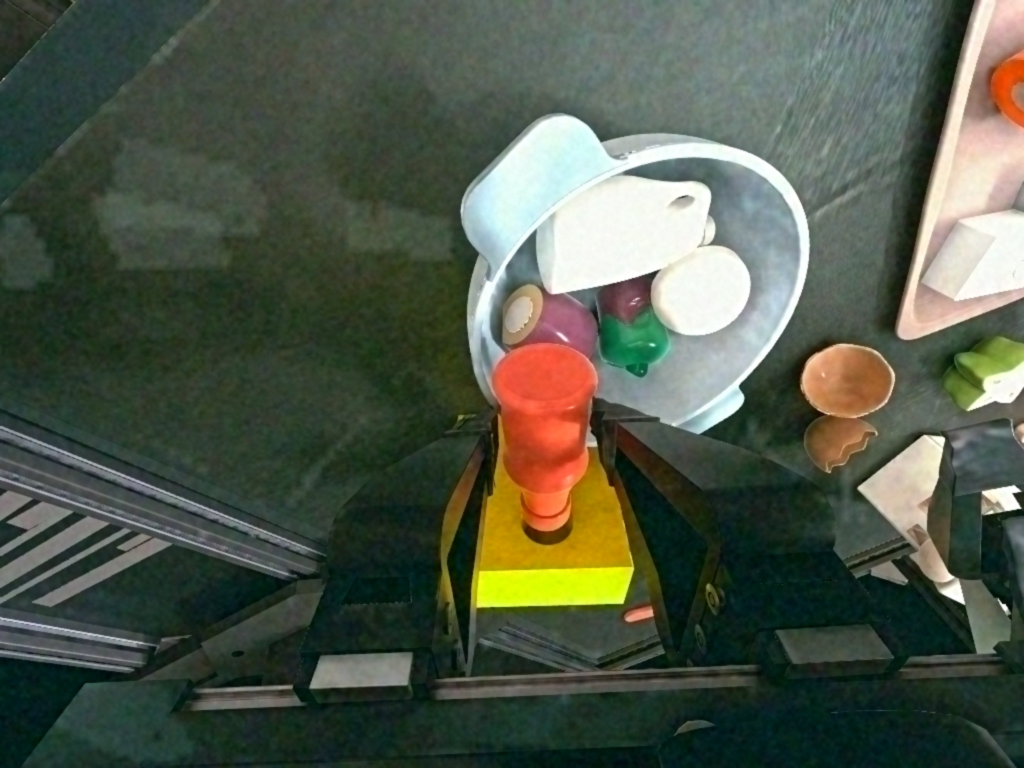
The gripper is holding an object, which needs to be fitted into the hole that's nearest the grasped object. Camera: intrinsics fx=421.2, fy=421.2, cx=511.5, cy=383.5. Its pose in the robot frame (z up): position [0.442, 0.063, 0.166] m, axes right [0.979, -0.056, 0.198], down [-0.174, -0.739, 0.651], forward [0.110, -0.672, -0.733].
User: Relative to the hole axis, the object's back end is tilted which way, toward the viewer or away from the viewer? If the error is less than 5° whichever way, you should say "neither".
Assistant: neither
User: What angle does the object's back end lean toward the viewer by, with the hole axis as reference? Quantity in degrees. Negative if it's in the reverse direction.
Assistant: -1
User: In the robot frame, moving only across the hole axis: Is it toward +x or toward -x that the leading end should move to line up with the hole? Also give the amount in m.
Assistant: +x, 0.0010 m
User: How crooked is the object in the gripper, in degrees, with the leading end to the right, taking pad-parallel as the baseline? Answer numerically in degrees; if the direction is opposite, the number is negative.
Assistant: +1
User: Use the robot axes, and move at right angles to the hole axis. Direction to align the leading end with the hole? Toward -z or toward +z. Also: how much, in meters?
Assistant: -z, 0.0017 m
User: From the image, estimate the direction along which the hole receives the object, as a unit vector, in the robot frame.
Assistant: [0.00, -1.00, 0.00]
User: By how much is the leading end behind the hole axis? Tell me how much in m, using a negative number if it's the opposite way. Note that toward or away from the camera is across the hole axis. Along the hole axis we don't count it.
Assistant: -0.0019
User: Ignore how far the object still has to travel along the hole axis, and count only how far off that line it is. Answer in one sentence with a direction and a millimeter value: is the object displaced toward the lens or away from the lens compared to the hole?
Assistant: It is displaced 1.9 mm toward the lens.
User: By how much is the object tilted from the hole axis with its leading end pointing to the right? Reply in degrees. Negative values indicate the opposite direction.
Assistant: 0
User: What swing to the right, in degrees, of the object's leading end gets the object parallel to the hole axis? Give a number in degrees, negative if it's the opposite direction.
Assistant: 0
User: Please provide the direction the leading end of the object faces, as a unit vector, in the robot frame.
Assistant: [0.00, -1.00, 0.02]
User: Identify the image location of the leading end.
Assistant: (545, 510)
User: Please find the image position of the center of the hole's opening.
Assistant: (546, 519)
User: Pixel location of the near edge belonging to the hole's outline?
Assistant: (547, 545)
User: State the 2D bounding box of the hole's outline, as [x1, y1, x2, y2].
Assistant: [520, 496, 573, 544]
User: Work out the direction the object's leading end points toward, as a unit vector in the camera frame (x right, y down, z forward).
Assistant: [0.06, 0.75, 0.66]
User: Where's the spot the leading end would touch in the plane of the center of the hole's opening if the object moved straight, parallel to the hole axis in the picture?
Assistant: (545, 523)
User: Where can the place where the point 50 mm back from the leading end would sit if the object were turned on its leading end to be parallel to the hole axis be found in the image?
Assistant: (545, 430)
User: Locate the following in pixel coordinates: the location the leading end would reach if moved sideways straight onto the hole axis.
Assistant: (546, 506)
